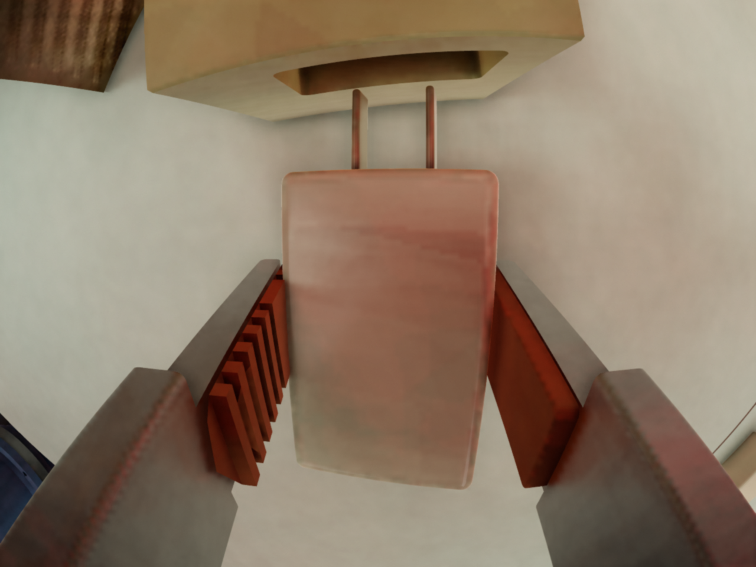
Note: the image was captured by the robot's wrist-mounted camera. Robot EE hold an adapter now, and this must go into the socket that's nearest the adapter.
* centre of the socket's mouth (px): (391, 72)
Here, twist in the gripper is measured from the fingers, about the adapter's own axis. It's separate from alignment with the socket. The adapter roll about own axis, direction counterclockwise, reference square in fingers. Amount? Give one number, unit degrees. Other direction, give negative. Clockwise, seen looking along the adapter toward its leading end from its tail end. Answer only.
12
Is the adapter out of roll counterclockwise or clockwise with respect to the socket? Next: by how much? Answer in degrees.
counterclockwise, 10°
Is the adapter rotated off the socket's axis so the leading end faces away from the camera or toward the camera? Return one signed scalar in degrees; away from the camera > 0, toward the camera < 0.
8
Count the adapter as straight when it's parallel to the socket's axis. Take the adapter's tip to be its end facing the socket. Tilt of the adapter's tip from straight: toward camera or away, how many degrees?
Away, 8°
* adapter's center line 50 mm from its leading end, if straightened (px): (419, 351)
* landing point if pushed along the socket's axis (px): (393, 75)
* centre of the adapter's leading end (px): (395, 91)
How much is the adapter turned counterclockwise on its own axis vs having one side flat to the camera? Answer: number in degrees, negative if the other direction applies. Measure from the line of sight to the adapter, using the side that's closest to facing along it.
10
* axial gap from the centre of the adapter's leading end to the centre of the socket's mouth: 3.0 mm
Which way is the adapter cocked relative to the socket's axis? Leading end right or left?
right
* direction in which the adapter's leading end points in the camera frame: [0.01, -0.98, -0.18]
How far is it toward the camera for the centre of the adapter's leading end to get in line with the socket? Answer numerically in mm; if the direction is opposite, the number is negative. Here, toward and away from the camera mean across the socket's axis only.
2.9
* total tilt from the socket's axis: 10°
